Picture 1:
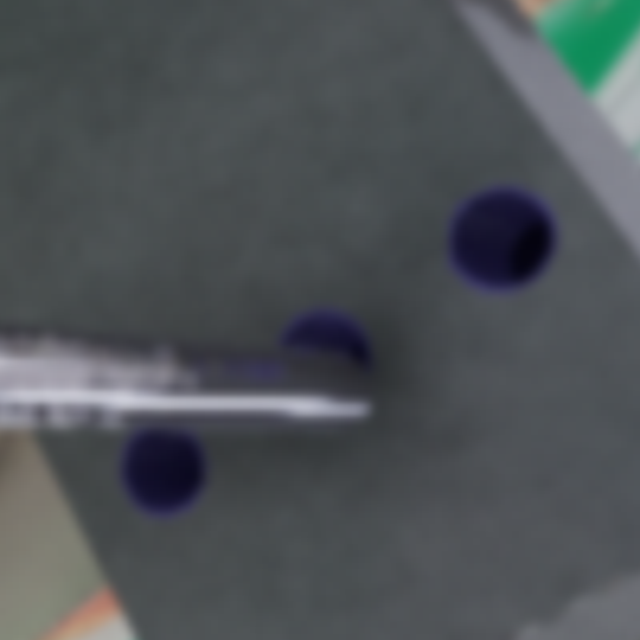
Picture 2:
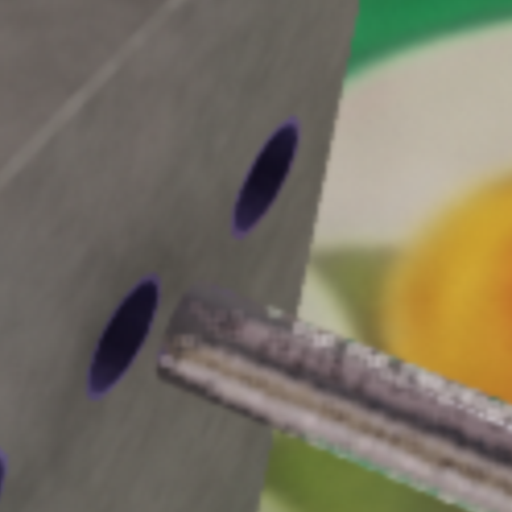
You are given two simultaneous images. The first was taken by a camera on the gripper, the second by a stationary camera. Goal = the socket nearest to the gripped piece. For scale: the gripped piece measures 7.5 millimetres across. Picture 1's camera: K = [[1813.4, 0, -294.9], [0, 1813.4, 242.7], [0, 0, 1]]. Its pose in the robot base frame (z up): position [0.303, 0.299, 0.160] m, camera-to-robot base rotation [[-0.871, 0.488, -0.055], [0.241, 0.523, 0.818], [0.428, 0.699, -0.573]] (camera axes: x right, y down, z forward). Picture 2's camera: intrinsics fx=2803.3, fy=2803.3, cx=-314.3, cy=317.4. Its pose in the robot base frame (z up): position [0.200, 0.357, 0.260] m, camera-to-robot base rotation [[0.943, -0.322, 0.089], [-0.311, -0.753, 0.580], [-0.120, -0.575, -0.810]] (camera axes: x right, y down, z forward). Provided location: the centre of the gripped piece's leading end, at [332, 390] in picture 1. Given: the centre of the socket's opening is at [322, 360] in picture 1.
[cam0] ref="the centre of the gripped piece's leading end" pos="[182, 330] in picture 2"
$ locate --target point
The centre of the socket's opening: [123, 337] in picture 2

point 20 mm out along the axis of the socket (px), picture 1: [220, 334]
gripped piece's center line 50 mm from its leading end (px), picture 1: [17, 376]
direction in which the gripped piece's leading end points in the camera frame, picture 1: [0.71, 0.08, 0.70]
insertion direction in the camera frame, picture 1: [0.69, 0.16, 0.71]
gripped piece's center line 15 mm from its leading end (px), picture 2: [383, 413]
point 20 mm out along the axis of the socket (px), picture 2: [374, 467]
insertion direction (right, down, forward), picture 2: [-0.79, -0.44, 0.43]
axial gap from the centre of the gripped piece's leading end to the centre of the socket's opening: 4.8 mm
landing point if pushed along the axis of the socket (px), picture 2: [122, 300]
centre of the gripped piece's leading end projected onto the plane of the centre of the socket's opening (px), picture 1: [354, 395]
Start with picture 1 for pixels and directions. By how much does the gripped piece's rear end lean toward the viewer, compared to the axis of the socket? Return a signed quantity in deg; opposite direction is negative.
0
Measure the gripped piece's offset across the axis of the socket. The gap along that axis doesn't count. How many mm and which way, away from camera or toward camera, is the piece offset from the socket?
4.0 mm toward the camera.
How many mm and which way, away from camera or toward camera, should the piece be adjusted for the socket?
4.0 mm away from the camera.
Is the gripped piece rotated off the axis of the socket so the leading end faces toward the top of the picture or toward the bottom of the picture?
up
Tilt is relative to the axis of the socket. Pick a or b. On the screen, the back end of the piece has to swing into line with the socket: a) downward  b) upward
b
